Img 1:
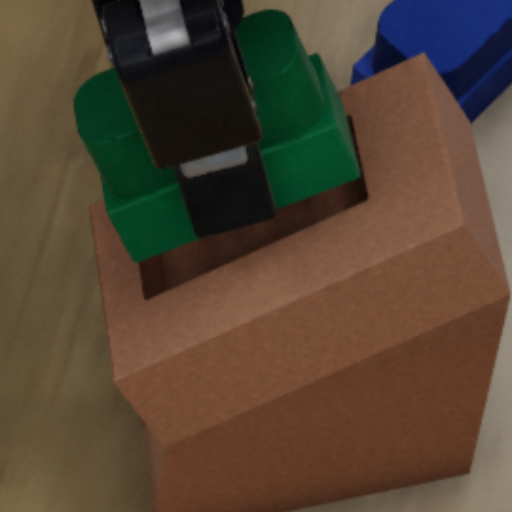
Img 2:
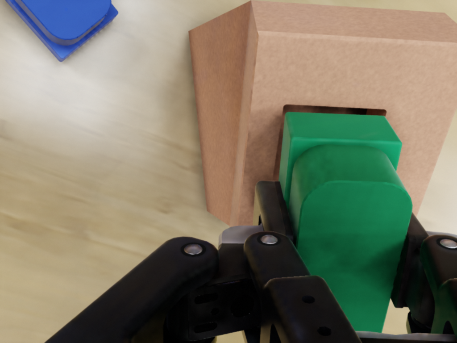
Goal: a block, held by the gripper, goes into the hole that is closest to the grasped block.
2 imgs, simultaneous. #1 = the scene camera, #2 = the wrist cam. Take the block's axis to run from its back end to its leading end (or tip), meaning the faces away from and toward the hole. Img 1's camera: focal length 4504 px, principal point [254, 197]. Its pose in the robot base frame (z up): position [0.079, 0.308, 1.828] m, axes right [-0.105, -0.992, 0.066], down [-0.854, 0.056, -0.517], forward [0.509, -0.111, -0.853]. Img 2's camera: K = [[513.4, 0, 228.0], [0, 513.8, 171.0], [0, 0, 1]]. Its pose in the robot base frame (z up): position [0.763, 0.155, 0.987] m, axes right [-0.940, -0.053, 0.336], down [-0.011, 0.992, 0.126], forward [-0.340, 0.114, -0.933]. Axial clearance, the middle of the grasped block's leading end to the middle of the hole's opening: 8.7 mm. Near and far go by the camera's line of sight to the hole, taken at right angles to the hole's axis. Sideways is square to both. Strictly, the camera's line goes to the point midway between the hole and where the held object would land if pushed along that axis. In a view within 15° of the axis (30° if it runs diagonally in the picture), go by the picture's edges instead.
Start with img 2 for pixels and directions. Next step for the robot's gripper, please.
Swing the block's back end 7° away from the viewer, pivoting on its leading end. Shift the block 2 mm away from the viewer. Then slide it straight in.
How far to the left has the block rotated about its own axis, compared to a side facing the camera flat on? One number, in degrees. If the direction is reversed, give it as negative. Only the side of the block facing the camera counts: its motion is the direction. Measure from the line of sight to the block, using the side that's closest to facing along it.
-20
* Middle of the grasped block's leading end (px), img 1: [239, 182]
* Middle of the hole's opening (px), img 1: [248, 207]
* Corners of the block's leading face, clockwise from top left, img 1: [120, 188], [343, 102], [361, 177], [133, 264]
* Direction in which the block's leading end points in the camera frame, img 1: [0.35, 0.69, 0.63]
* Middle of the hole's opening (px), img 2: [318, 188]
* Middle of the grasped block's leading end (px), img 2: [322, 200]
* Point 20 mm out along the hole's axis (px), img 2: [328, 226]
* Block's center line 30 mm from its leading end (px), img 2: [338, 256]
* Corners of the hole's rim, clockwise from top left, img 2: [283, 104], [387, 109], [345, 256], [261, 253]
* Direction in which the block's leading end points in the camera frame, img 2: [0.01, -0.48, 0.88]
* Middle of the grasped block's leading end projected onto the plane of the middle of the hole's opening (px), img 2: [318, 184]
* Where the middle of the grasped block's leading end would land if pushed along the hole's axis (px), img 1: [254, 203]
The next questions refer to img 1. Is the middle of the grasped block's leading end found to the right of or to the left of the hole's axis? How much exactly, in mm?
Right, 2 mm
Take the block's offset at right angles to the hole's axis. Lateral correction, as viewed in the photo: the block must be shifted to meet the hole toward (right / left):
Left
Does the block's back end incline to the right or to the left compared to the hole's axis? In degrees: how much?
Right, 7°
